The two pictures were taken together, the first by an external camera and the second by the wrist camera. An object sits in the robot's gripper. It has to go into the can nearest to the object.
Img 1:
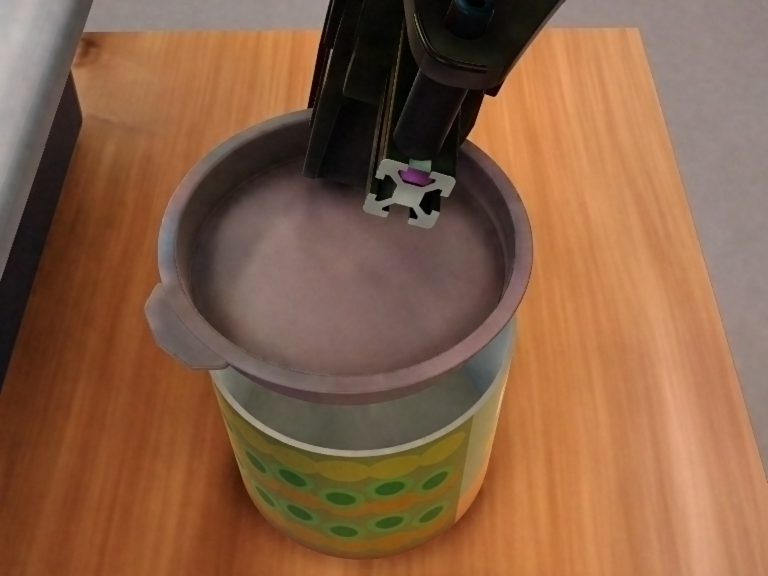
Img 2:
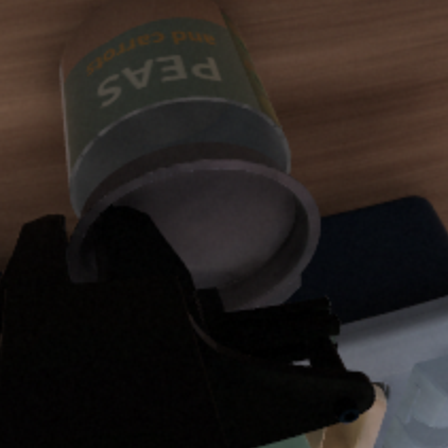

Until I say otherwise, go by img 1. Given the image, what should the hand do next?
Shift the object 1.7 mm to the right and 0.8 mm nearer to the camera. Then push it straight in.
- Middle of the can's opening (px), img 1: (358, 312)
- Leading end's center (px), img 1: (347, 266)
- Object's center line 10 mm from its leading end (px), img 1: (347, 232)
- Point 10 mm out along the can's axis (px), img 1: (357, 282)
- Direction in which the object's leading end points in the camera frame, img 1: [-0.03, 0.60, 0.80]
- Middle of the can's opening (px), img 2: (182, 183)
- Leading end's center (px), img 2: (189, 225)
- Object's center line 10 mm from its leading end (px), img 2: (196, 252)
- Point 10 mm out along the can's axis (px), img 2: (189, 209)
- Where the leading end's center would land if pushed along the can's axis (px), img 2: (180, 188)
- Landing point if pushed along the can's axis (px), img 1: (349, 309)
